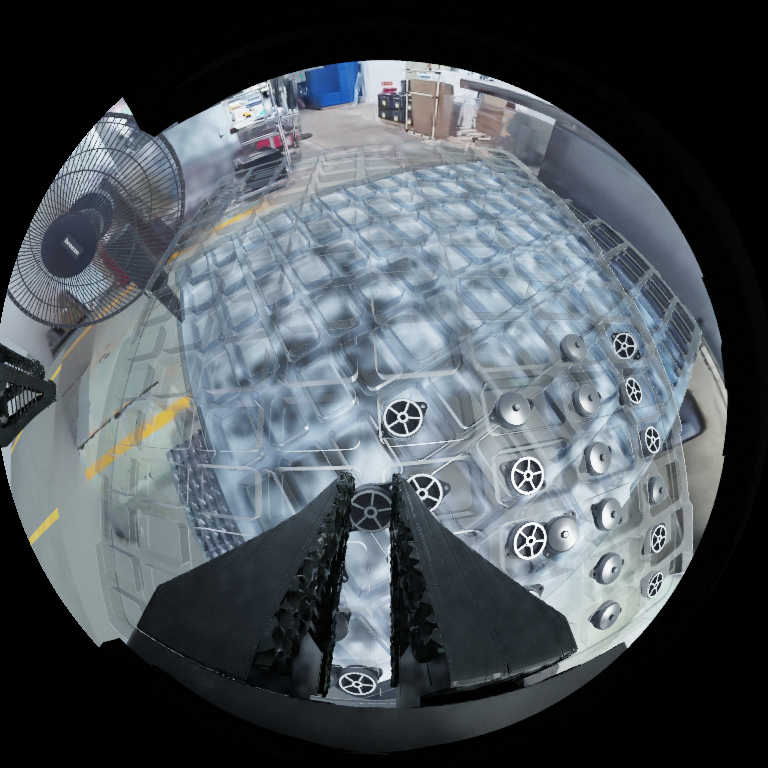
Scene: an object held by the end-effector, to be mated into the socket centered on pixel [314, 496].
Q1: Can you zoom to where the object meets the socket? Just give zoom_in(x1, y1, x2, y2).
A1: zoom_in(230, 360, 590, 720)
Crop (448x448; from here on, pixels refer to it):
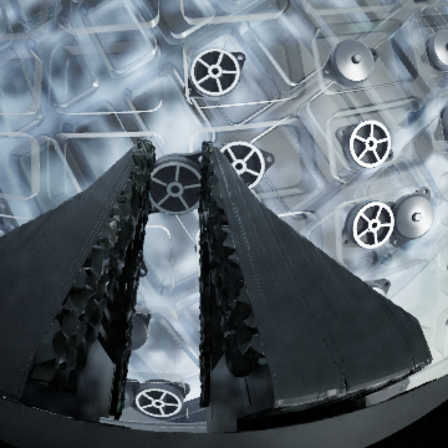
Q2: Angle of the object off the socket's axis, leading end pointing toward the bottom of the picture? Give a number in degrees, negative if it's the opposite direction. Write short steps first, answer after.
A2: Leading end at (176, 181)
10 mm back along its center line: (174, 194)
If it were straight, that would be at (173, 183)
The difference has a component of 10.5 px toward the bottom of the picture
At about 3.39 px/mm, that's 10.5 / 3.39 = 3.1 mm
Its tail end leans asin(3.1 / 10) = 18° that way, so its leading end points toward the top of the picture
Final answer: -18
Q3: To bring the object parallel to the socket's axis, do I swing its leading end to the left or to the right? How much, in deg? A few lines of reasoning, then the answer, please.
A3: Leading end at (176, 181)
10 mm back along its center line: (174, 194)
If it were straight, that would be at (173, 183)
The difference has a component of 0.9 px to the right
At about 3.52 px/mm, that's 0.9 / 3.52 = 0.3 mm
Its tail end leans asin(0.3 / 10) = 2° that way, so its leading end points to the left
Final answer: Right, 2 degrees
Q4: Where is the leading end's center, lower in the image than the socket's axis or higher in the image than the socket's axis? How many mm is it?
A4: Lower, 2.5 mm
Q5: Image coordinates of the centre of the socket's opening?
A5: (104, 169)
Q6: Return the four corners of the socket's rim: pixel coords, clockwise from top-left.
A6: (48, 131), (164, 129), (168, 207), (50, 204)
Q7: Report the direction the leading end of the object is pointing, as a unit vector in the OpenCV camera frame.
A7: [0.01, 0.08, 1.00]
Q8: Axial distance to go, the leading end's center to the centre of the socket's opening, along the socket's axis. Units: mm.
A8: 5.1 mm
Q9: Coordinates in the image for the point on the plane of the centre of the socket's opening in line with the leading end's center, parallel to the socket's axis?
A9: (177, 180)
